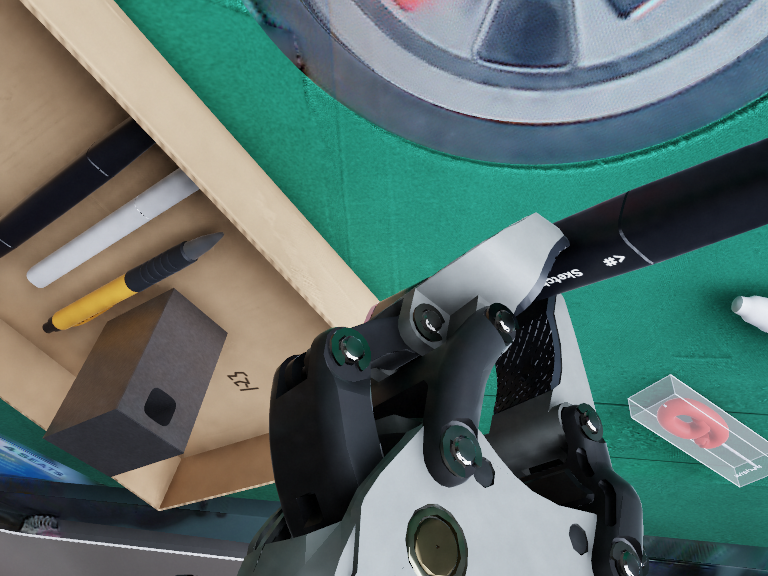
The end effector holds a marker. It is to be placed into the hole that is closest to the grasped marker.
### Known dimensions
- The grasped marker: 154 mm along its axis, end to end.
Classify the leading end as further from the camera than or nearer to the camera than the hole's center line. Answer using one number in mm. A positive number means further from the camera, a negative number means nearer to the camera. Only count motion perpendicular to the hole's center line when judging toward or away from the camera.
1

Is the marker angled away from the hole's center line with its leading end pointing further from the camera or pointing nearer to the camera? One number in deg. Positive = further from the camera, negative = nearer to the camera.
27

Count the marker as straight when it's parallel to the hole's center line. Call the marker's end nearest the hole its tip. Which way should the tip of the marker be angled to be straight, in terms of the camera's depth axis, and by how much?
Toward the camera, 27°

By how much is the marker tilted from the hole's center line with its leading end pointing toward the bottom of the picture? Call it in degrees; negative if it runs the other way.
0
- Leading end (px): (378, 324)
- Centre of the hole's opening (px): (160, 406)
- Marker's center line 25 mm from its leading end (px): (416, 310)
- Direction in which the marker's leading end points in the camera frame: [-0.52, 0.24, 0.82]
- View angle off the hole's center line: 41°
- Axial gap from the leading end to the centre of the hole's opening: 125 mm
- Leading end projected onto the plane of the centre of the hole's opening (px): (162, 407)
